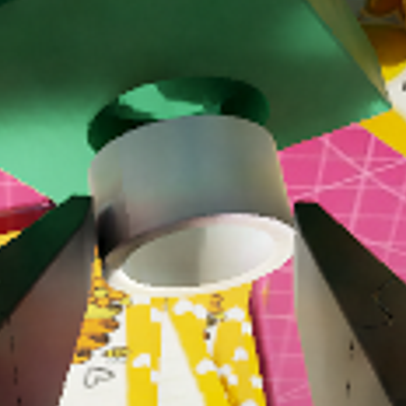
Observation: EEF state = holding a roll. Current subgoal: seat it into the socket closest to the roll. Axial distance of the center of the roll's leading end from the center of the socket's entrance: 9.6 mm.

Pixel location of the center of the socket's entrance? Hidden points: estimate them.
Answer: [178, 125]

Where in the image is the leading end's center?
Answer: [181, 163]

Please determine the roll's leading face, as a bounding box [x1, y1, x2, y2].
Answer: [88, 115, 275, 205]

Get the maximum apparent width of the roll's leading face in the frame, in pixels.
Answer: 189 px

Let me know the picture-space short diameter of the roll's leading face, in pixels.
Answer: 85 px

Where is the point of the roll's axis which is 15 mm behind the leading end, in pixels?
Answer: [195, 238]

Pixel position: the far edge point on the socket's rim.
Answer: [185, 165]

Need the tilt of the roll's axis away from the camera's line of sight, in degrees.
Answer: 63°

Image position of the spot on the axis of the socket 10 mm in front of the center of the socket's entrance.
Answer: [187, 172]

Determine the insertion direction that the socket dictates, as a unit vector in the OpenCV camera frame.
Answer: [-0.13, -0.83, 0.54]

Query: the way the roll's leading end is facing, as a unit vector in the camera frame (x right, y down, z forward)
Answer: [-0.13, -0.82, 0.55]

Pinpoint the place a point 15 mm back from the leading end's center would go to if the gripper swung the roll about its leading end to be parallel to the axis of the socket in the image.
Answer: [196, 239]
